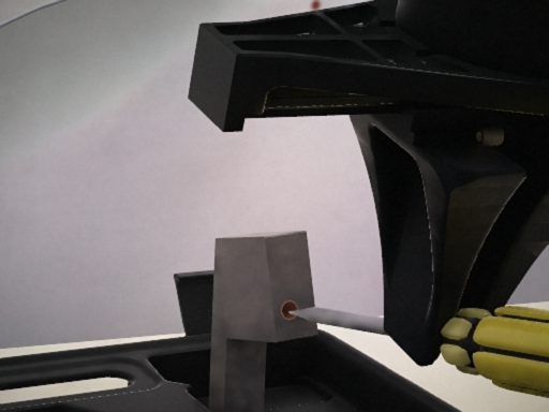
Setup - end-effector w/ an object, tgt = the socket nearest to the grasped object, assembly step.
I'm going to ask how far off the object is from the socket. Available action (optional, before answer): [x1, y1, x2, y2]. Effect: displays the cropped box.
[240, 260, 350, 370]
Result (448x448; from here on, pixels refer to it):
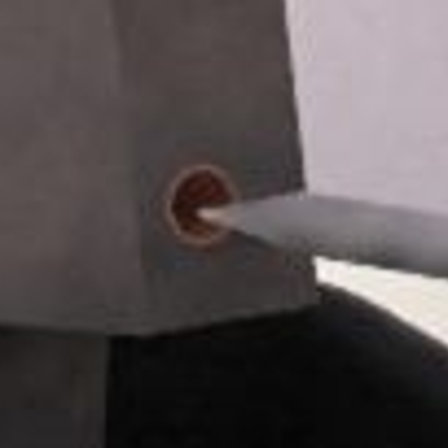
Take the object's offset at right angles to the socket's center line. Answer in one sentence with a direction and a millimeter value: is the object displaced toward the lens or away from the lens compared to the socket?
It is displaced 1.9 mm toward the lens.
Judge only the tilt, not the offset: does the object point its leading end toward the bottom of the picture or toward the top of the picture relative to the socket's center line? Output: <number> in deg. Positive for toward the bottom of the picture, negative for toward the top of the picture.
-3
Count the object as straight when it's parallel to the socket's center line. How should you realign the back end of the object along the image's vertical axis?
Tilt it up
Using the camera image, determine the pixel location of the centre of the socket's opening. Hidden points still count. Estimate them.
(202, 204)
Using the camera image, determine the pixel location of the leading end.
(227, 210)
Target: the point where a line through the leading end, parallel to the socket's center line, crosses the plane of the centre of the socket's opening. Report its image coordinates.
(181, 208)
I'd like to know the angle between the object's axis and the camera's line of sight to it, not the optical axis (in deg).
30
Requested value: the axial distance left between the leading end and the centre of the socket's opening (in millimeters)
7.2
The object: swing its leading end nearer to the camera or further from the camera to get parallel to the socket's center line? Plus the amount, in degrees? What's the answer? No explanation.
0 degrees
